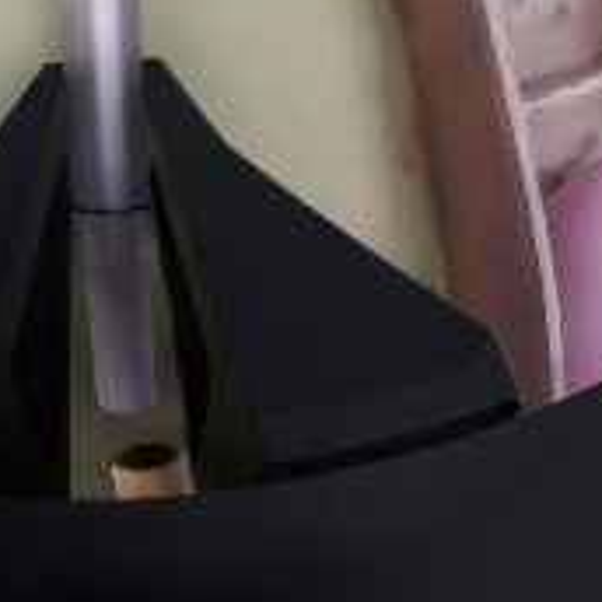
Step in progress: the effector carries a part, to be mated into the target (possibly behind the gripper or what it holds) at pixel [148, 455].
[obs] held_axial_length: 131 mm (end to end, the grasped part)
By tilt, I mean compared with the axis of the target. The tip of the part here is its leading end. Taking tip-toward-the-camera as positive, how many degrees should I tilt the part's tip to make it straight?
4 degrees

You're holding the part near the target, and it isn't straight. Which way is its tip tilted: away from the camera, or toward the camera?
away

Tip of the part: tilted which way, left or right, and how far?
4° to the left

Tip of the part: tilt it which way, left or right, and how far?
4° to the right

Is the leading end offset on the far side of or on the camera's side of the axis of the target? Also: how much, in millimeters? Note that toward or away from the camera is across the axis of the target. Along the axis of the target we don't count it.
camera's side, 3.1 mm
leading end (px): (127, 401)
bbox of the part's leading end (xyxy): [97, 389, 156, 413]
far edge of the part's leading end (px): (125, 389)
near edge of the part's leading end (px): (129, 413)
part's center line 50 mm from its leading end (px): (106, 131)
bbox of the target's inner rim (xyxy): [116, 442, 179, 469]
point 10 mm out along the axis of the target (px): (140, 411)
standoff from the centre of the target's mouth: 13.8 mm
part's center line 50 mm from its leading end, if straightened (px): (86, 132)
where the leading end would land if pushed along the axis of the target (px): (138, 464)
